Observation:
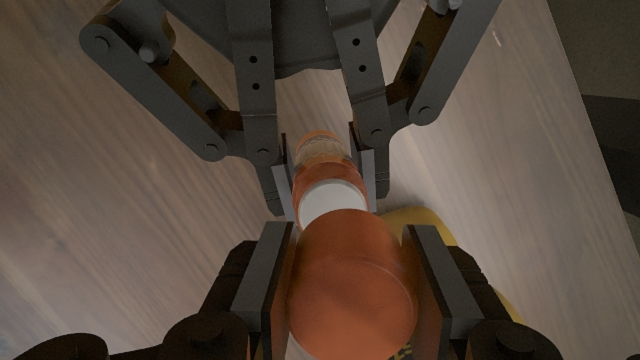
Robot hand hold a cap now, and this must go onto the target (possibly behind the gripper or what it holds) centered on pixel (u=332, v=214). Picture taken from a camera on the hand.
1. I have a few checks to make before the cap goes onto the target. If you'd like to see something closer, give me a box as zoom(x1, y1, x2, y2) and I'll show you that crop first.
zoom(220, 90, 470, 340)
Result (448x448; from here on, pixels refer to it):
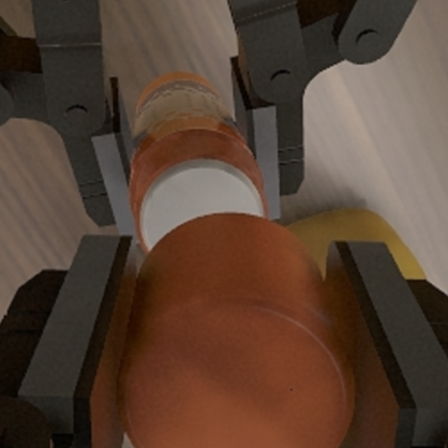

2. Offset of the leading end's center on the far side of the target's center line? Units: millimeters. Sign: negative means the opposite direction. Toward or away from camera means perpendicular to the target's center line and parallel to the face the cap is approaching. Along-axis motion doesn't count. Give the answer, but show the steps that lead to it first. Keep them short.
Leading end at x=229, y=300, target at x=202, y=222
Gap along the axis ≈ 28.8 mm
Pushed straight on, it lands at x=213, y=230
Its miss has a component of 9.3 px away from the camera
Scale that way ≈ 5.18 px/mm
Offset = 9.3 / 5.18 = 1.8 mm
Final answer: +1.8

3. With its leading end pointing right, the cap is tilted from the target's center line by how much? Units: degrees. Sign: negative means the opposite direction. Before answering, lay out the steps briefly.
Leading end at x=229, y=300
20 mm back along its center line: x=234, y=380
If it were straight, that would be at x=245, y=376
The difference has a component of 12.5 px left
At about 8.5 px/mm, that's 12.5 / 8.5 = 1.5 mm
Its back end leans asin(1.5 / 20) = 4° that way, so its leading end points right
Final answer: +4

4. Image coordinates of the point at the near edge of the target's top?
x=190, y=163

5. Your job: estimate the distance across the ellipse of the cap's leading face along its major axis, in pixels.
190 px

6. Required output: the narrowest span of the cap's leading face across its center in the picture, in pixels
170 px

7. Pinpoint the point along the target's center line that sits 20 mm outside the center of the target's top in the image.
x=210, y=267
